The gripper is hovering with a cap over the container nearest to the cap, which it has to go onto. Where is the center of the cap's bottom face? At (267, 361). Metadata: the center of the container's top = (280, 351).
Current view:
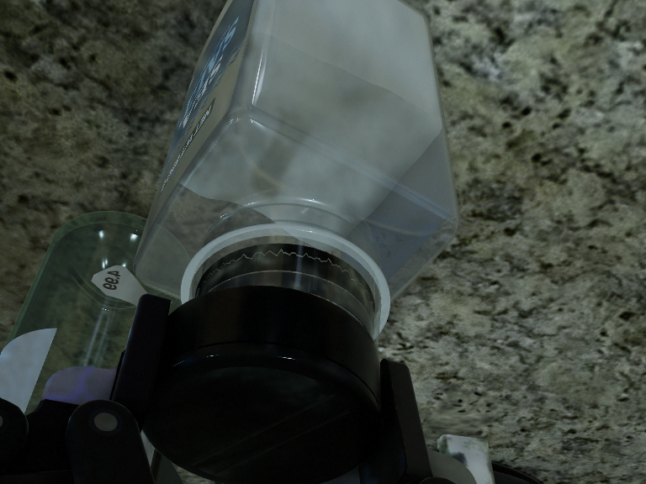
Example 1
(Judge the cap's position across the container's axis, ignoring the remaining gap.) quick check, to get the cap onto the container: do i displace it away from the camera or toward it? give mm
away from the camera, 2.2 mm
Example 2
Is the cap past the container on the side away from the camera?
No
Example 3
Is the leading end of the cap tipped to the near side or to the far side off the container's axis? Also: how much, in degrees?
0°
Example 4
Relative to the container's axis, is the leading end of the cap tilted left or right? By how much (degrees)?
0°
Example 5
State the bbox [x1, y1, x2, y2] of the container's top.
[183, 284, 377, 407]
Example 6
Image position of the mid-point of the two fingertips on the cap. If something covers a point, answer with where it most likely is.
(268, 347)
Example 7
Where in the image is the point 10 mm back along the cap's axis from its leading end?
(263, 395)
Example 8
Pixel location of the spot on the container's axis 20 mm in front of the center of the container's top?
(274, 419)
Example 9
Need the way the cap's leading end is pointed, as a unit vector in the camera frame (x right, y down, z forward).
[0.04, -0.68, 0.73]
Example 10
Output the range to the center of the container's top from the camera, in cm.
18.6 cm
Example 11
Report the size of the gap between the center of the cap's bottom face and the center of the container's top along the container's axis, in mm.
5.3
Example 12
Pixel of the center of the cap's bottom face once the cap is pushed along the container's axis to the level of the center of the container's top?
(269, 344)
